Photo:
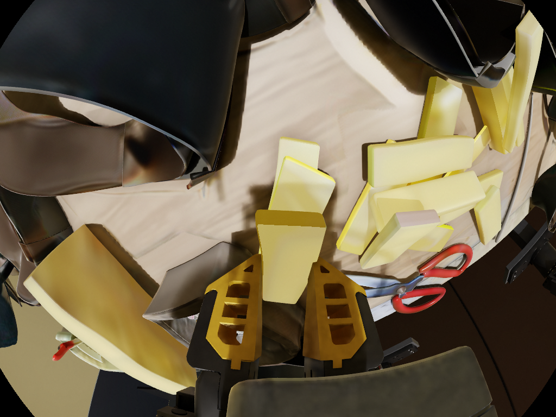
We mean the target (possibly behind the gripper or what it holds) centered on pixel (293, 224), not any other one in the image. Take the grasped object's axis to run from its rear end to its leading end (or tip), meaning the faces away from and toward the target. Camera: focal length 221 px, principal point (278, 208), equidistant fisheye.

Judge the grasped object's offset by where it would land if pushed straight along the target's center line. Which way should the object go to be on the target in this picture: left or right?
right
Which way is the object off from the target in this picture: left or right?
left
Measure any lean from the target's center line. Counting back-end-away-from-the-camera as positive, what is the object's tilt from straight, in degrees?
13 degrees
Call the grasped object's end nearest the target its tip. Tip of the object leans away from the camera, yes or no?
No
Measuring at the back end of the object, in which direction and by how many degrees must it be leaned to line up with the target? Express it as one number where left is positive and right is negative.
-6°
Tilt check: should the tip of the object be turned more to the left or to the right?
left
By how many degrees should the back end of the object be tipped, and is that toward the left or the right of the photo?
6°, toward the right.
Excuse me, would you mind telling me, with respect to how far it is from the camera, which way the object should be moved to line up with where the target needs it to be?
Nearer the camera
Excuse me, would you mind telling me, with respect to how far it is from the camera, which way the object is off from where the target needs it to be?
Too far from the camera
